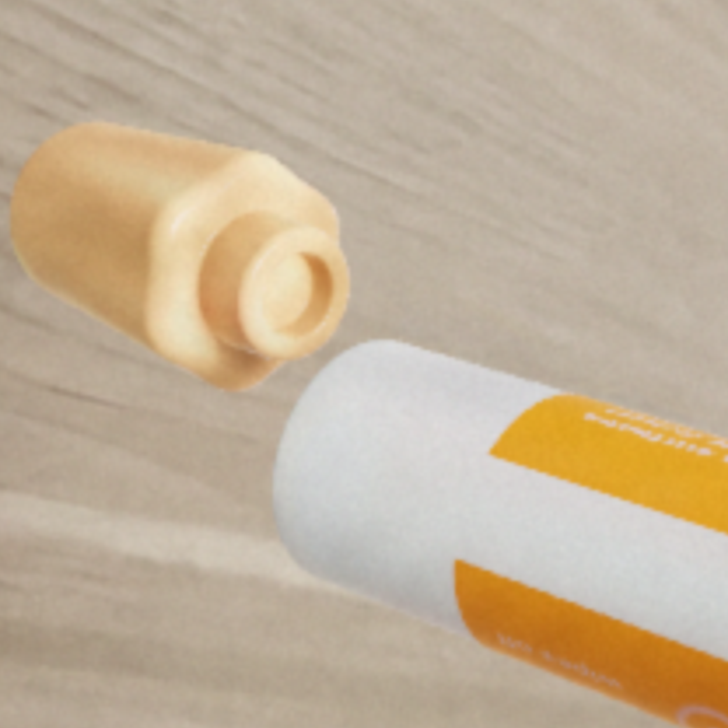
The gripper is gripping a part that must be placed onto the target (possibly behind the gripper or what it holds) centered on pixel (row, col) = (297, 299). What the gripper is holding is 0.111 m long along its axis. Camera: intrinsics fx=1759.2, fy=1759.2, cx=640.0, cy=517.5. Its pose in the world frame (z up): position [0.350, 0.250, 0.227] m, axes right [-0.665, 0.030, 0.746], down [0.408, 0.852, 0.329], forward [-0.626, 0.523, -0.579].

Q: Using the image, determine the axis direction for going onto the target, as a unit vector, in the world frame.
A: [0.00, 0.00, -1.00]
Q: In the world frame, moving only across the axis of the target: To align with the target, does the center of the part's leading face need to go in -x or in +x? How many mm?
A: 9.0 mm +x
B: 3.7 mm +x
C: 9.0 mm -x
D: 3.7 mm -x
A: C
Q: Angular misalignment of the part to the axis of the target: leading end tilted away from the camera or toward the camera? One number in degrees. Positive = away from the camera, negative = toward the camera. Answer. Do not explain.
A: -4
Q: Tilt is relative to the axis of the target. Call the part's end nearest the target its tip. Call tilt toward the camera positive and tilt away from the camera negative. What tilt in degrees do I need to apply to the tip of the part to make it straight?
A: -4°
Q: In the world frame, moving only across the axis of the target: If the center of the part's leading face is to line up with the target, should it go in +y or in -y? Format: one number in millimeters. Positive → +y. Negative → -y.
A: -4.6
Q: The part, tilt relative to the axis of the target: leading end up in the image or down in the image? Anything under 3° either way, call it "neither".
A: down
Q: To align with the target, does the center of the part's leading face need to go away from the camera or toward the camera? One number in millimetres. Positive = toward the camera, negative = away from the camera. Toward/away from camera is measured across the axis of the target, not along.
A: -4.0
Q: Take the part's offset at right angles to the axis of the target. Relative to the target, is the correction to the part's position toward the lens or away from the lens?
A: Away from the lens
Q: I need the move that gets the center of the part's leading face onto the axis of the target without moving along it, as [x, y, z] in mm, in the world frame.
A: [-9.0, -4.6, 0.0]
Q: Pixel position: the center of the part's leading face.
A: (361, 460)
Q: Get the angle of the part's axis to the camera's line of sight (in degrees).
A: 49°
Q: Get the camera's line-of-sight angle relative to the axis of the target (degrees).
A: 42°
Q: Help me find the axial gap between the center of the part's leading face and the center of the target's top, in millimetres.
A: 17.1 mm
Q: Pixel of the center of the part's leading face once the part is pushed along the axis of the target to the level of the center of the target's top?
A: (214, 391)
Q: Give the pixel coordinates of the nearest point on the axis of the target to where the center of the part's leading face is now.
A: (449, 357)
